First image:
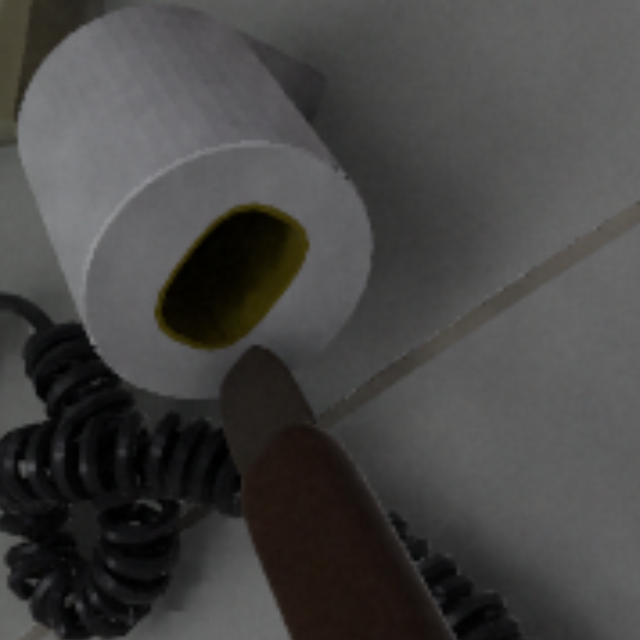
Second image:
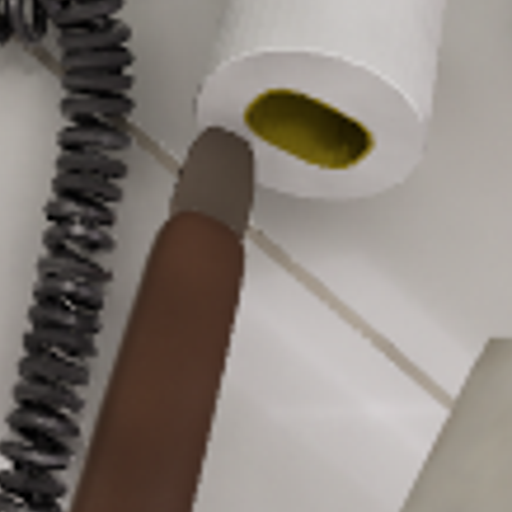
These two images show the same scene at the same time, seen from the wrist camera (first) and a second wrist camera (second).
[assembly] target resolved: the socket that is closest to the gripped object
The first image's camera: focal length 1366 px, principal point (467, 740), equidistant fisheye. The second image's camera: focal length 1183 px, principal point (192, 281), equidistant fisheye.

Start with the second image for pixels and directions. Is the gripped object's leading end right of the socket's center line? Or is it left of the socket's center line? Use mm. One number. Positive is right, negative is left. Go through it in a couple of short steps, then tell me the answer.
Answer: Leading end at (231, 133), socket at (308, 130)
Gap along the axis ≈ 1.1 mm
Pushed straight in, it lands at (232, 128)
Its miss has a component of 74.8 px left
Scale that way ≈ 5.33 px/mm
Offset = 74.8 / 5.33 = 14.0 mm
=> -14.0

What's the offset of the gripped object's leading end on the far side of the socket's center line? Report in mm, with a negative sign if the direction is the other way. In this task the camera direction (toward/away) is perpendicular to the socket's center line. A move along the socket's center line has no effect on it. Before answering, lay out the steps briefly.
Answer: The second image: leading end at (231, 133), socket at (308, 130)
The first image: leading end at (237, 364), socket at (231, 278)
Let g be the gap along the axis, d the offset away from the second image's camera, and s the offset to the right in the second image
s ≈ -14.0 mm
In the second image it looks 3.6 mm out along the axis: 0.78 g + 0.62 d + 0.03 s = 3.6
In the first image it looks -5.4 mm across the axis (right is positive): 0.76 d + 0.66 s = -5.4
Solving: g = 1.1 mm, d = 5.1 mm
=> +5.1
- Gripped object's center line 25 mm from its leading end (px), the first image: (287, 469)
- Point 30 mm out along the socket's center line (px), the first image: (300, 402)
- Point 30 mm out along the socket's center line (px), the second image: (279, 264)
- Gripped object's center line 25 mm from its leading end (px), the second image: (202, 239)
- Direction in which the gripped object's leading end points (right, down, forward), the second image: [0.22, -0.82, 0.52]
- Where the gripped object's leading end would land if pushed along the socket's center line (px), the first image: (235, 360)

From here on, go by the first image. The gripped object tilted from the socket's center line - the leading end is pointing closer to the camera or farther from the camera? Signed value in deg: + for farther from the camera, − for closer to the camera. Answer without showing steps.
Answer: +1
